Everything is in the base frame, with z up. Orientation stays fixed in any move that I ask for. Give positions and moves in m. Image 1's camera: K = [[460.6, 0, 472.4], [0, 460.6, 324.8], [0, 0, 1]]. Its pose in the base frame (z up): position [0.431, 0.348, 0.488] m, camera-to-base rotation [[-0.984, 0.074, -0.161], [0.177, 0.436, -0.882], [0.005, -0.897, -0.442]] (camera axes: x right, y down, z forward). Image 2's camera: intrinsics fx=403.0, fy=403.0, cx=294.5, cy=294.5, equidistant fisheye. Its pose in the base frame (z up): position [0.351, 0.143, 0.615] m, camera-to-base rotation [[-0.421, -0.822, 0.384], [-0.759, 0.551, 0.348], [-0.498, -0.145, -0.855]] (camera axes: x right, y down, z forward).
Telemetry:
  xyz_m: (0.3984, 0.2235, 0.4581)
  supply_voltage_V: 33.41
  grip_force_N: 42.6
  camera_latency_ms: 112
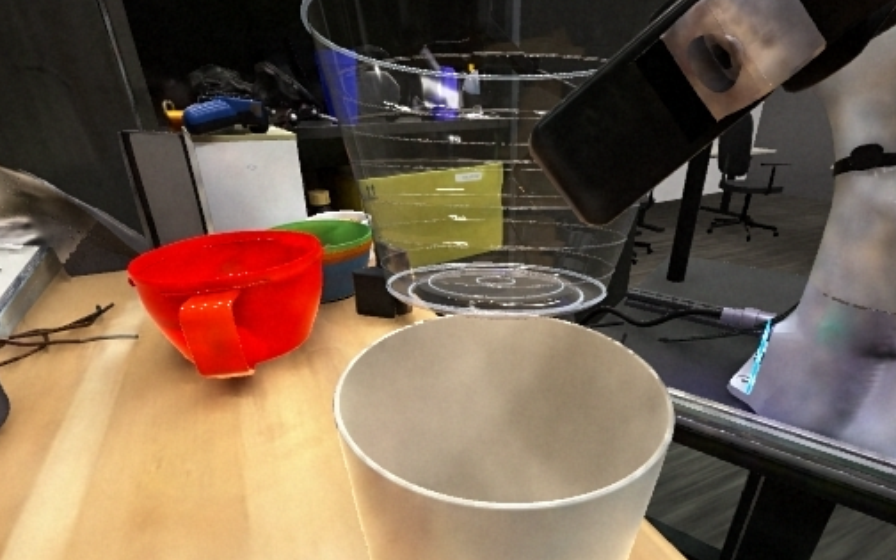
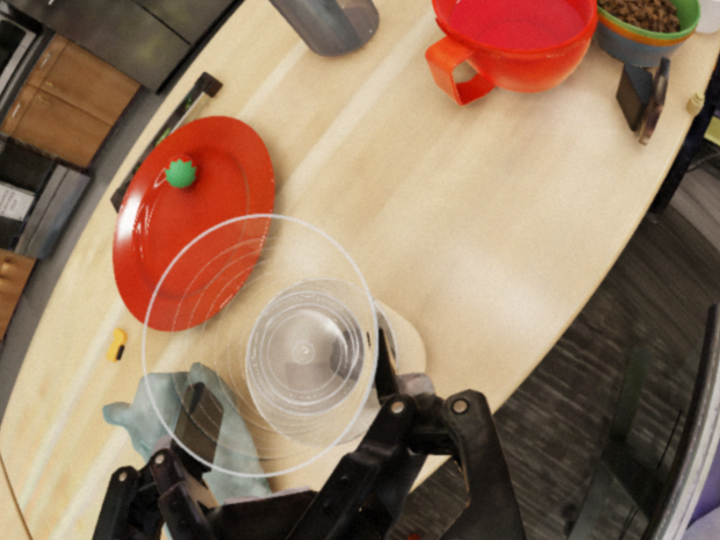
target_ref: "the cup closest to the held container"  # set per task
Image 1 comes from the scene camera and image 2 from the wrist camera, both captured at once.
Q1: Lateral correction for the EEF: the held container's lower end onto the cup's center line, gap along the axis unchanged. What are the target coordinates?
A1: (0.3985, 0.2322, 0.4581)
